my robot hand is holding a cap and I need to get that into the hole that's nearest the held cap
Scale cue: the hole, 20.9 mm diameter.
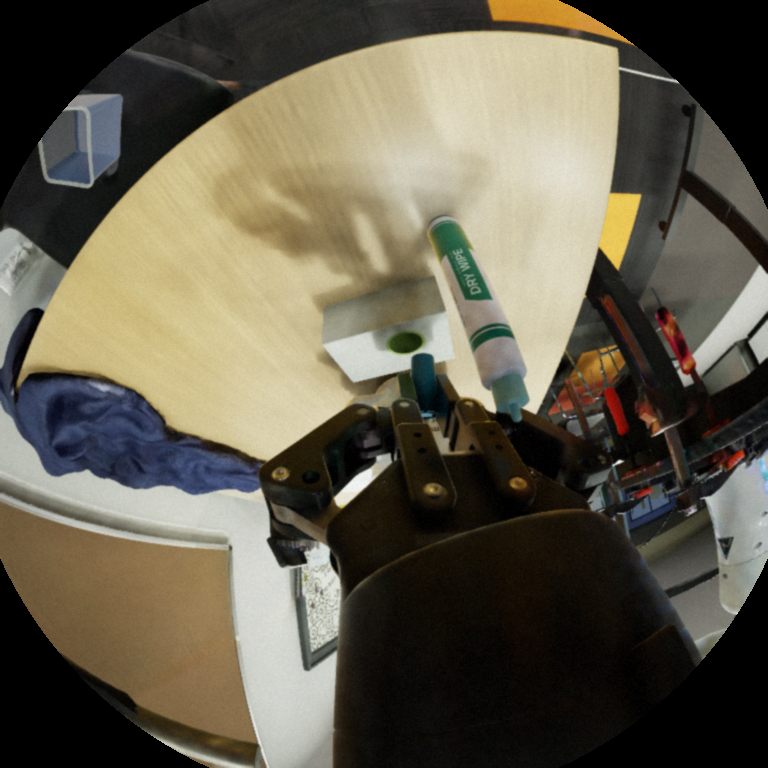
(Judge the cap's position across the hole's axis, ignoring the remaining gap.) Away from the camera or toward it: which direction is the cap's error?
Away from the camera.

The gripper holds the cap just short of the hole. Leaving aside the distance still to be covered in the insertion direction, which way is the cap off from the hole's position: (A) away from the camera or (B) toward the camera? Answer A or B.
A

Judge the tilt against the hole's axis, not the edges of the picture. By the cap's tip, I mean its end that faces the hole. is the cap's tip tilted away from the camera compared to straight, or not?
no

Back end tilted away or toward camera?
away

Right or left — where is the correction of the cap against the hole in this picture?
Left

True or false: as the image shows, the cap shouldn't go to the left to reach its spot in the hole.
False

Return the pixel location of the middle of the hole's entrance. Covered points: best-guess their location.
x=405, y=343

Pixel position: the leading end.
x=422, y=357

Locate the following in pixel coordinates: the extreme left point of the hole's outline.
x=389, y=346

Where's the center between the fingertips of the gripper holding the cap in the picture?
x=420, y=388

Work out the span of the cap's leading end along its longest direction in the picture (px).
23 px

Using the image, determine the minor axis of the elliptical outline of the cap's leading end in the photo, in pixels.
10 px

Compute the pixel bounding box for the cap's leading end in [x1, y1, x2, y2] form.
[411, 352, 434, 362]

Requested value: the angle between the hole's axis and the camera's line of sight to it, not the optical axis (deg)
53.2 deg

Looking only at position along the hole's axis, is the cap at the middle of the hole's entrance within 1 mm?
No

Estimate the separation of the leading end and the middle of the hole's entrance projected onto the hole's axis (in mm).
11.1 mm

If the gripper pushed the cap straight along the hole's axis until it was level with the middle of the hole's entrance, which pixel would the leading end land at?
x=419, y=343
